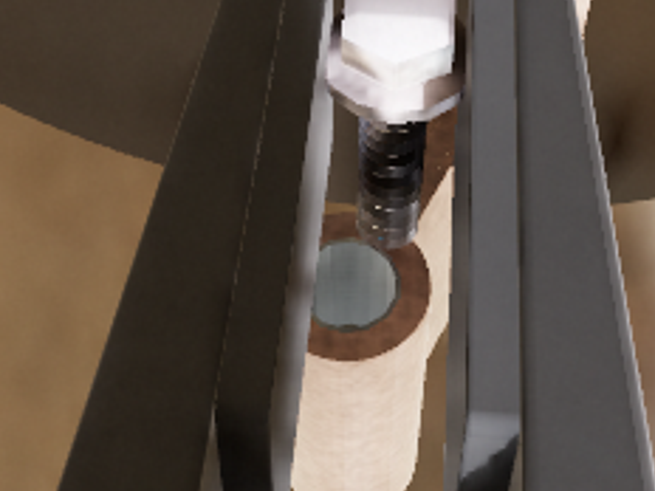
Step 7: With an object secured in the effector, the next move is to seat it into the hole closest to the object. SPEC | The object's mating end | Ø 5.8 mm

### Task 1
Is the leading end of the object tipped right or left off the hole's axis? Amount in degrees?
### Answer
1° left
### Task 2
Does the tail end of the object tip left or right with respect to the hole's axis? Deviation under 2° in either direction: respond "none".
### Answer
none
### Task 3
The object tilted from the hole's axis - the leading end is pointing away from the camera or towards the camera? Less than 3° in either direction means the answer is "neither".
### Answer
Towards
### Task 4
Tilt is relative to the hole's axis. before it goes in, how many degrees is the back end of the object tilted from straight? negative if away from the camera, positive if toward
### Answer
-5°
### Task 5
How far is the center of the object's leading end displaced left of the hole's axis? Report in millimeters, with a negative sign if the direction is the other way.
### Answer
-3.5
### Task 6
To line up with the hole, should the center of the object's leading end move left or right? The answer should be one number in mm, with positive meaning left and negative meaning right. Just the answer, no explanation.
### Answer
3.5
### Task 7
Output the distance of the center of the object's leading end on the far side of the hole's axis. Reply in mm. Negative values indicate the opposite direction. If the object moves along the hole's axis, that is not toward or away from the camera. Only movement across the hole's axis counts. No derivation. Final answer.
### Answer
4.5
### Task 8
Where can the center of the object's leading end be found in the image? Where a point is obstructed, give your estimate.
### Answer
(387, 228)
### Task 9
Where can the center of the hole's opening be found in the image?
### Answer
(348, 284)
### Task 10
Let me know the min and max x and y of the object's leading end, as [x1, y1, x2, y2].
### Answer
[356, 203, 418, 254]
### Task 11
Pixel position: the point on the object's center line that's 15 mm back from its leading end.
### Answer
(393, 123)
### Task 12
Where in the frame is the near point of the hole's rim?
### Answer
(346, 328)
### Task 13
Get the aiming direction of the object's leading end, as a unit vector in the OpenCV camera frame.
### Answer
[-0.03, 0.68, 0.73]
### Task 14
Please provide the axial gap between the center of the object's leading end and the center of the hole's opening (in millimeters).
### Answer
2.3
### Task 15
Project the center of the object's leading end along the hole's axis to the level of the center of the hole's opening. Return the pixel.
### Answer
(386, 241)
